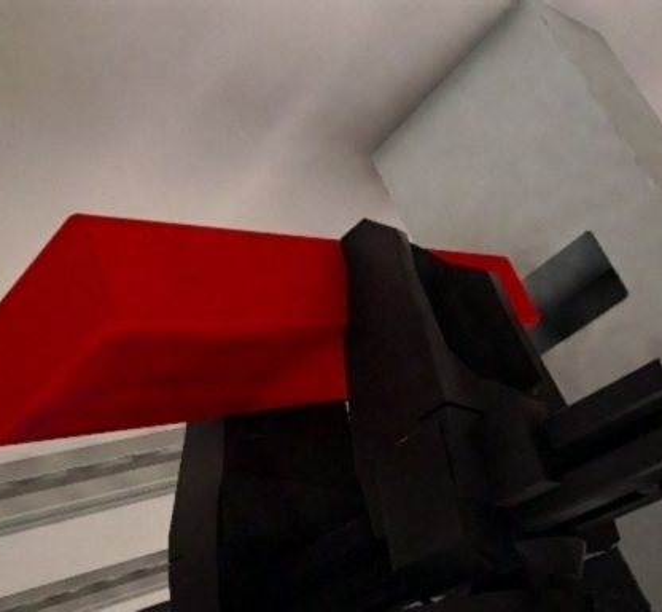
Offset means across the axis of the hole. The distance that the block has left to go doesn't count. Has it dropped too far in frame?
Yes
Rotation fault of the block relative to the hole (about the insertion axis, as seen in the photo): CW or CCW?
CW
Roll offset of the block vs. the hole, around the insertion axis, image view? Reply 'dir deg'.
cw 1.5
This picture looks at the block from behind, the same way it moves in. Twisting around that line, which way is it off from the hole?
Clockwise.
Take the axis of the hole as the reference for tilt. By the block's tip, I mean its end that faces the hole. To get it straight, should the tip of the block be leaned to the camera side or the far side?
Lean it 3.8° to the camera side.
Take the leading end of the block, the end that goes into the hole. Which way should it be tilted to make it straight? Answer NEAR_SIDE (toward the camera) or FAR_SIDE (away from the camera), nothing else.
NEAR_SIDE
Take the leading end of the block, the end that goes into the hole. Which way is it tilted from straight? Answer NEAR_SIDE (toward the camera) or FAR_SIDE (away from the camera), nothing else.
FAR_SIDE
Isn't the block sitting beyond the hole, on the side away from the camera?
Yes
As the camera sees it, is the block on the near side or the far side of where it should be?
the far side
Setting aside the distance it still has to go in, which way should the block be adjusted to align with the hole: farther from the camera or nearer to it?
Nearer
